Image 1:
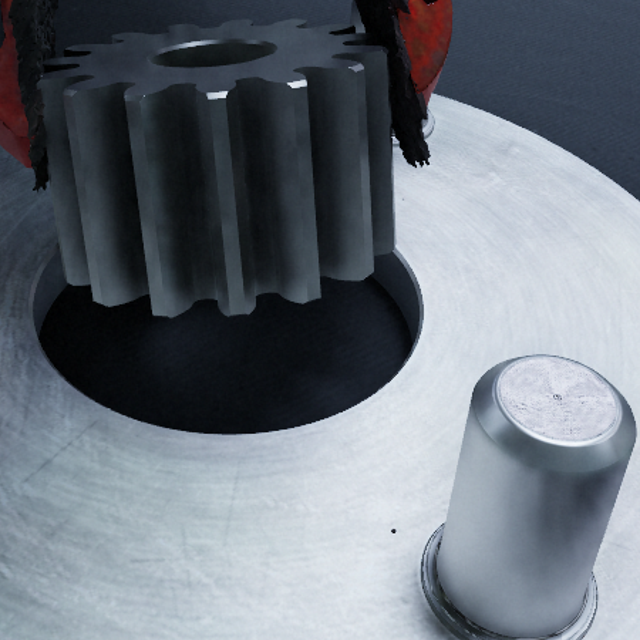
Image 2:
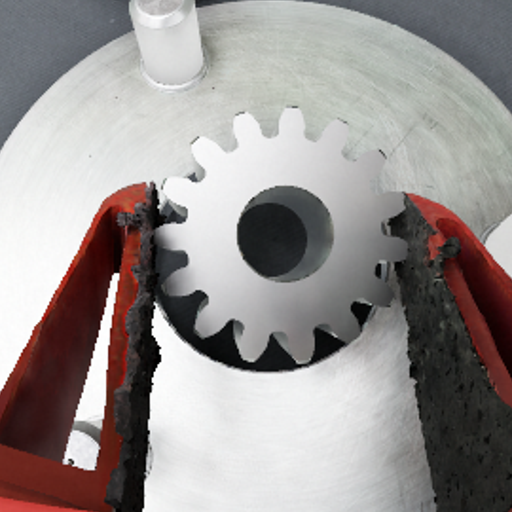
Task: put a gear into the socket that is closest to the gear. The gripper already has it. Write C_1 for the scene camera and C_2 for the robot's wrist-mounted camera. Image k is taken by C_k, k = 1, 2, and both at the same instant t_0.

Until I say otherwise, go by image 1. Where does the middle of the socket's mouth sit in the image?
(229, 291)
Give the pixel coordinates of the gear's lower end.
(231, 246)
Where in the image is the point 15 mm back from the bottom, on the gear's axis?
(220, 134)
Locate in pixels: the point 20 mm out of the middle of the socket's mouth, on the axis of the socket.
(233, 163)
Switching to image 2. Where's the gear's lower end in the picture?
(269, 240)
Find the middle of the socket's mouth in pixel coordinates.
(268, 252)
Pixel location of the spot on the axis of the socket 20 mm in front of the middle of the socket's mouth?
(270, 222)
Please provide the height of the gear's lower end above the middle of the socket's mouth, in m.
0.008
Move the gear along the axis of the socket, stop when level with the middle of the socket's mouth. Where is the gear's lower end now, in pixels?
(268, 250)
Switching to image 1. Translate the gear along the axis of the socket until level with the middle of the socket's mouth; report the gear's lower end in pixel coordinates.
(230, 293)
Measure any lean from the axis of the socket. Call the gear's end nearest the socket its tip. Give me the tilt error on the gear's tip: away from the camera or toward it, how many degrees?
Toward the camera, 14°
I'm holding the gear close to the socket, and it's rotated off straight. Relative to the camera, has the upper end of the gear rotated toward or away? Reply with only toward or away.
away
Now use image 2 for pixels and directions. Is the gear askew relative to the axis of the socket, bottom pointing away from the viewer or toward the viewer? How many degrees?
15 deg away
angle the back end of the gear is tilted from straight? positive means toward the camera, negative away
+15°
